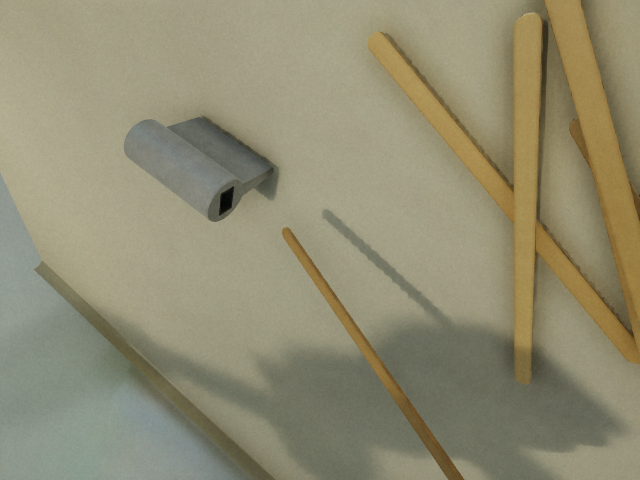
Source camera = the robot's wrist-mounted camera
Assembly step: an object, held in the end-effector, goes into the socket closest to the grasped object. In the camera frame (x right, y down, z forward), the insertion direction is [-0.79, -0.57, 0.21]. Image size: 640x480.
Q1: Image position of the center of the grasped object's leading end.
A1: (283, 228)

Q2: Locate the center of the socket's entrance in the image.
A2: (226, 201)

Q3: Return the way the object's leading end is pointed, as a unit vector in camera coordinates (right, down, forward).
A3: [-0.55, -0.77, 0.32]

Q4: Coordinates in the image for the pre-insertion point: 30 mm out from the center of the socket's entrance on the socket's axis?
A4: (295, 252)

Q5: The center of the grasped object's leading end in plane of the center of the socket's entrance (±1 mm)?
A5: No

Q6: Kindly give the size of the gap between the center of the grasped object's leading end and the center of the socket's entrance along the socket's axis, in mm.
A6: 22.1 mm

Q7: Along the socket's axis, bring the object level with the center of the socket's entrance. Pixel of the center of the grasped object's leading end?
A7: (232, 191)

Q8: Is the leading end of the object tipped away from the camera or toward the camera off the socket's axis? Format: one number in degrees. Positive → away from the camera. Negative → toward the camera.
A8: 6.4

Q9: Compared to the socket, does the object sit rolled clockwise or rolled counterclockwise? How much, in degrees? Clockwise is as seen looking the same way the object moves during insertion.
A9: Unclear from this view: probably between 2.0° clockwise and 30.0° counterclockwise. A closer look or another angle would help.

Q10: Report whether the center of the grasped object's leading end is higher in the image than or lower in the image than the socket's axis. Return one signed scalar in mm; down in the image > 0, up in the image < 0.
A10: -3.8

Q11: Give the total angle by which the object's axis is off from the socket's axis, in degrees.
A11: 19.0°
